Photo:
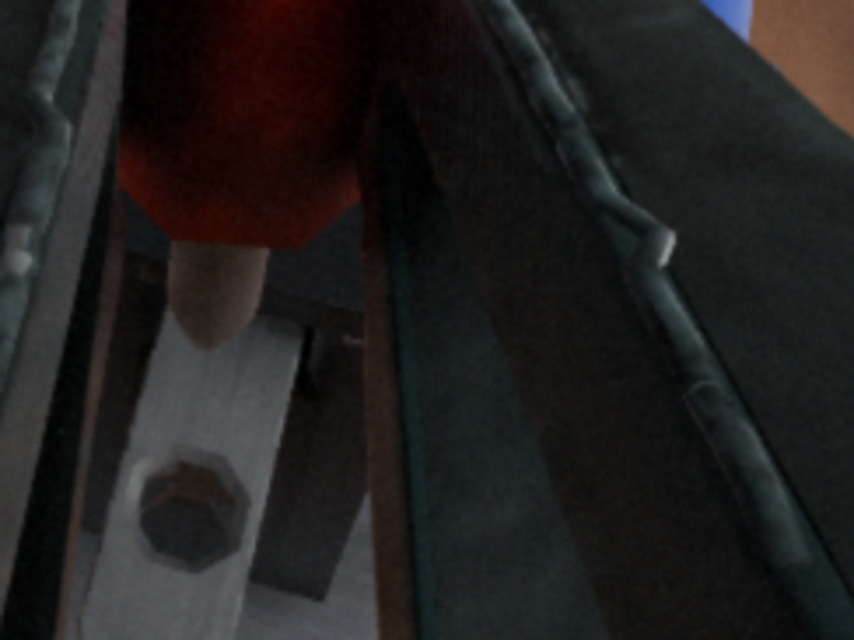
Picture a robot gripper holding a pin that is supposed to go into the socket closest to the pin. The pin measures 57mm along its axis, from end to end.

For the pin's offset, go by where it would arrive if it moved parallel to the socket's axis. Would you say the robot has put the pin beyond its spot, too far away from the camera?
Yes
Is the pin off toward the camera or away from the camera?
away from the camera
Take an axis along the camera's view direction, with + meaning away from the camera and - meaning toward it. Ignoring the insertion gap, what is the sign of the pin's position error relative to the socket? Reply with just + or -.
+
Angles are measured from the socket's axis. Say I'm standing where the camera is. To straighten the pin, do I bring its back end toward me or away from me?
Toward
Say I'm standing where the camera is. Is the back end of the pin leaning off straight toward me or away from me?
Away
